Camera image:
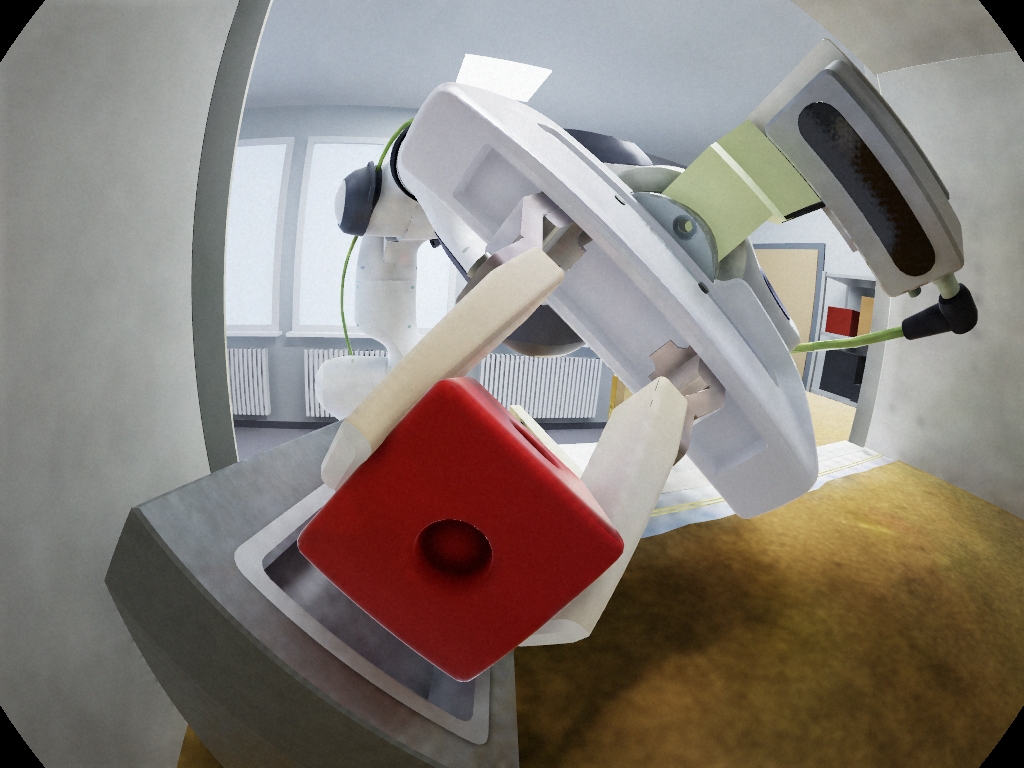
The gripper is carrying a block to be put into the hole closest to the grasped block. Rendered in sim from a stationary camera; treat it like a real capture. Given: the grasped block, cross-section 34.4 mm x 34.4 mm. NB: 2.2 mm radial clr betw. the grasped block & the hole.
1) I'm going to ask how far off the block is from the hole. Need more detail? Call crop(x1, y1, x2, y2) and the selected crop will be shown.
crop(70, 238, 600, 768)
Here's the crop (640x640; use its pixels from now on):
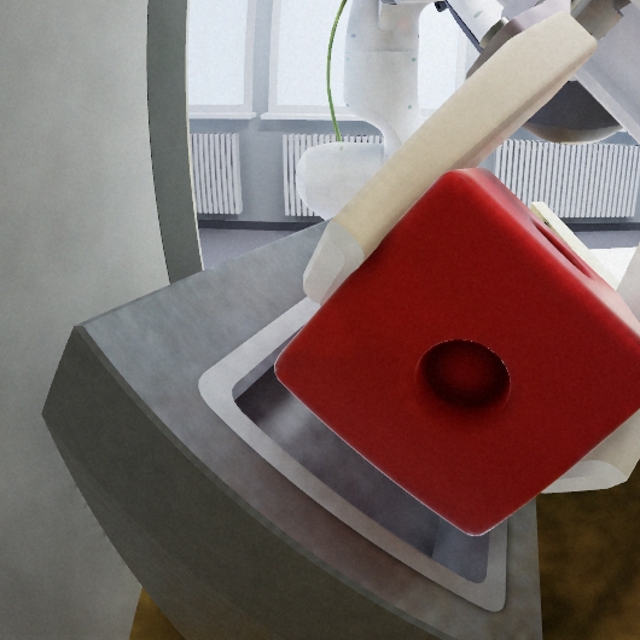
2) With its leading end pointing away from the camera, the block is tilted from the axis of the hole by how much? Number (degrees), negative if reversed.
-1
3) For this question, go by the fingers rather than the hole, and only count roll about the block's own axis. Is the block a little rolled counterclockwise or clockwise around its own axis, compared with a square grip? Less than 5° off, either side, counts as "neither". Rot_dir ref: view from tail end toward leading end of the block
neither
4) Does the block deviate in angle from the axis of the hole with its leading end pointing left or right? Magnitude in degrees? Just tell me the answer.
0°
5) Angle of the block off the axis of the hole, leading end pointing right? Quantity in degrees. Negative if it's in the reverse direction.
0
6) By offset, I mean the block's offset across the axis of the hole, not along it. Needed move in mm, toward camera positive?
3.0 mm
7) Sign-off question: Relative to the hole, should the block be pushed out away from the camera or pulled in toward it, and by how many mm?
In toward the camera, 3.0 mm
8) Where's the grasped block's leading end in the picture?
(399, 408)
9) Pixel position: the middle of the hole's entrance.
(392, 424)
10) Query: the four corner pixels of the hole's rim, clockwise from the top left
(223, 393), (337, 296), (497, 433), (485, 590)
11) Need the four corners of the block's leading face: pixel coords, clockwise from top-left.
(262, 373), (351, 301), (490, 424), (474, 546)
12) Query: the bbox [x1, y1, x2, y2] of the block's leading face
[262, 301, 490, 546]
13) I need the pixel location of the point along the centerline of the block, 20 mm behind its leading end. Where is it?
(489, 322)
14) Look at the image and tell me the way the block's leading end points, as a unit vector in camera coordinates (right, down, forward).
[-0.69, 0.72, 0.01]
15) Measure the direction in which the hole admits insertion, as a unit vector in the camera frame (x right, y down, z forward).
[-0.69, 0.72, 0.03]
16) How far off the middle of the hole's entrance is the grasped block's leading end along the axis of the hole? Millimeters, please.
1.0 mm
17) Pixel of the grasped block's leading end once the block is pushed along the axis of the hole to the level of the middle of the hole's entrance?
(395, 412)
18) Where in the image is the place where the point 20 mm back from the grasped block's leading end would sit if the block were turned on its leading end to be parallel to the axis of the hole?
(488, 322)
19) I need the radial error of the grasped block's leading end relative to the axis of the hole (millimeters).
3.2
